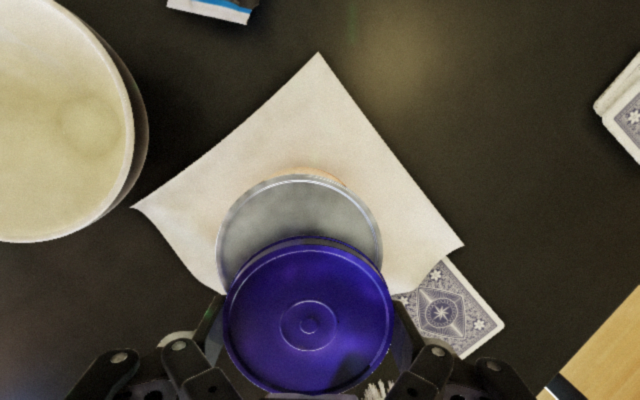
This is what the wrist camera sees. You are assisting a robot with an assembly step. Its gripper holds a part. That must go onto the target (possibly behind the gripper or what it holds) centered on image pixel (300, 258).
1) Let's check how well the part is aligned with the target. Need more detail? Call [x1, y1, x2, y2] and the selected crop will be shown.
[130, 40, 490, 400]
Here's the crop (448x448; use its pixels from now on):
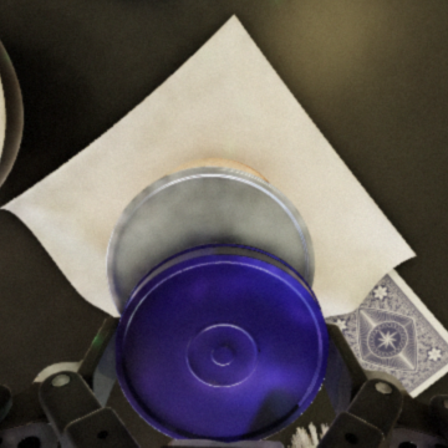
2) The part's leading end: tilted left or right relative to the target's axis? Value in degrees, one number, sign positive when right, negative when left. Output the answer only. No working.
0.2
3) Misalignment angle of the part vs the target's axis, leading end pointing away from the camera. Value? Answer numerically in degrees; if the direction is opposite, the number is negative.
-0.3
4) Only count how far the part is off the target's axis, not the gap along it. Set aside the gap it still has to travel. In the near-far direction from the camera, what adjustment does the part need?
Move it nearer the camera.
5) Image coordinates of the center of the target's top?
(211, 271)
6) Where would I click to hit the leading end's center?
(222, 339)
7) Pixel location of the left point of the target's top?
(104, 271)
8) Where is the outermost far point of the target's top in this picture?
(211, 365)
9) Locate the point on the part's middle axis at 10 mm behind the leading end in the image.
(223, 353)
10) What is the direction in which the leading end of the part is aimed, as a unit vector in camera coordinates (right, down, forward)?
[-0.04, -0.20, 0.98]
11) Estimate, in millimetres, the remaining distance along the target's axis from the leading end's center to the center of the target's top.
1.0 mm
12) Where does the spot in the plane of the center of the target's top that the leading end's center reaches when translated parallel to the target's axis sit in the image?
(222, 338)
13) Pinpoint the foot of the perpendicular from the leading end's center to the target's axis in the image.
(211, 272)
